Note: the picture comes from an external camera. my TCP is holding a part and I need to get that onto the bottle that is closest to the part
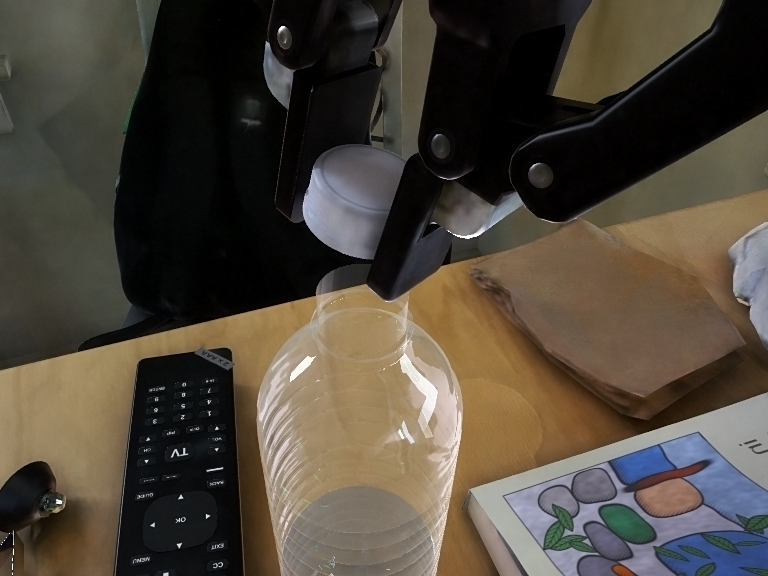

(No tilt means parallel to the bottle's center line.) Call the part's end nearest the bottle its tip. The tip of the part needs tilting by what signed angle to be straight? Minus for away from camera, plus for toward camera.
+5.7°
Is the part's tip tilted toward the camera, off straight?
No.
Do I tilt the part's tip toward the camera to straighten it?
Yes.
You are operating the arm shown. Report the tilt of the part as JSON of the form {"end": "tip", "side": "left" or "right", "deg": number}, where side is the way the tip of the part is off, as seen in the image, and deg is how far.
{"end": "tip", "side": "left", "deg": 12.3}
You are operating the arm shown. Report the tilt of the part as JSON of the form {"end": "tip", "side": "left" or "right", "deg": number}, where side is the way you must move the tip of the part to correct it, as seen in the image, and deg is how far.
{"end": "tip", "side": "right", "deg": 12.3}
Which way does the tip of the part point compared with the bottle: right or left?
Left
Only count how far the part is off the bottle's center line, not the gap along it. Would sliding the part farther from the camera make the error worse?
Yes
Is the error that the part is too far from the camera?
Yes
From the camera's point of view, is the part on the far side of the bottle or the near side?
The far side
